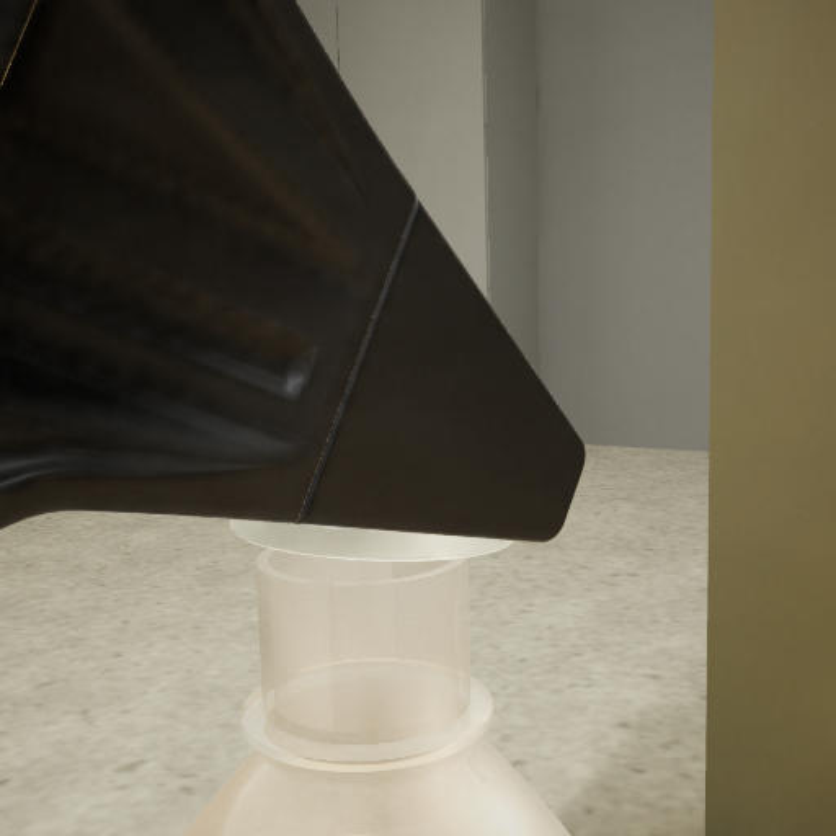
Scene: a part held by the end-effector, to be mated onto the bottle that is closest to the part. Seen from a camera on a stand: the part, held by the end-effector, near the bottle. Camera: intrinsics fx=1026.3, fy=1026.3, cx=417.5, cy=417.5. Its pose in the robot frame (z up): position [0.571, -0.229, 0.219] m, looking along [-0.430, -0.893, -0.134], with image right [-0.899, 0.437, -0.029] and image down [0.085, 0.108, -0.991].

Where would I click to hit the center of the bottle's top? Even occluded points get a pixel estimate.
(362, 554)
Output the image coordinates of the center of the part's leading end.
(374, 531)
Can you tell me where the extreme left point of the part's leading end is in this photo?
(230, 526)
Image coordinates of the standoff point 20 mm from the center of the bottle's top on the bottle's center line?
(356, 384)
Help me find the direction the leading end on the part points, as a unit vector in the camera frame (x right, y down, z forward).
[-0.05, 1.00, 0.07]
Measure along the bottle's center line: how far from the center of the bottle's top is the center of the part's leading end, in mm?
4 mm
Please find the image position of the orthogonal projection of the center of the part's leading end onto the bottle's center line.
(361, 524)
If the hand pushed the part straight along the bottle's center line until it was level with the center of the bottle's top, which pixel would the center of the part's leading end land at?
(375, 561)
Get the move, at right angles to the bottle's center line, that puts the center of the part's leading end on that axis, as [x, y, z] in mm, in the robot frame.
[0.0, -3.7, 0.0]
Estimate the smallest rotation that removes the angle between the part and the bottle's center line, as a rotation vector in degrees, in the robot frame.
[-1, 5, 0]
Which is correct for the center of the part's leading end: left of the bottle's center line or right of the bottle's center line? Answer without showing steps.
Right
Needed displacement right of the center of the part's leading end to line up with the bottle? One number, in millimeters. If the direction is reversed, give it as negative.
-1
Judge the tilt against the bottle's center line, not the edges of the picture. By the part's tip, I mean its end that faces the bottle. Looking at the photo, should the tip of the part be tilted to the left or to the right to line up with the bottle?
To the right.
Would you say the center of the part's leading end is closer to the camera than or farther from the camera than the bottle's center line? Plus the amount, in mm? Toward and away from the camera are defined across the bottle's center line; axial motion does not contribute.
Closer, 3 mm
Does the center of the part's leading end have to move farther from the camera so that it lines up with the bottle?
Yes
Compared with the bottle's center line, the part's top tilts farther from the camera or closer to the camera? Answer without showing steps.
Farther
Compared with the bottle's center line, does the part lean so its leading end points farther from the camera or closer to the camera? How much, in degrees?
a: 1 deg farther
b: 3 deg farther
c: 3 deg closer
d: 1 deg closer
c
